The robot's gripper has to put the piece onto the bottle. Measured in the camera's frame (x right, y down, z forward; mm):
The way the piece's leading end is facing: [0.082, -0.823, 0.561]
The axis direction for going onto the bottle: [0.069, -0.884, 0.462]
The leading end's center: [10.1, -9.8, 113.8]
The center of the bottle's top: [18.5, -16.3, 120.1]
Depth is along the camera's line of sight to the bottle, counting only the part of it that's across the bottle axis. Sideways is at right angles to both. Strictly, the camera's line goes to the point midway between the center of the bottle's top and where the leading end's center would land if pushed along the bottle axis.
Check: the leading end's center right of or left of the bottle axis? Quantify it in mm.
Left, 7.5 mm
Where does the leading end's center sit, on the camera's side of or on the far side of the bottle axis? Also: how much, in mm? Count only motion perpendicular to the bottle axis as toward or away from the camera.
Camera's side, 3.3 mm
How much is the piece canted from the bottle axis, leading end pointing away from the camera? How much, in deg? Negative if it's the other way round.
7
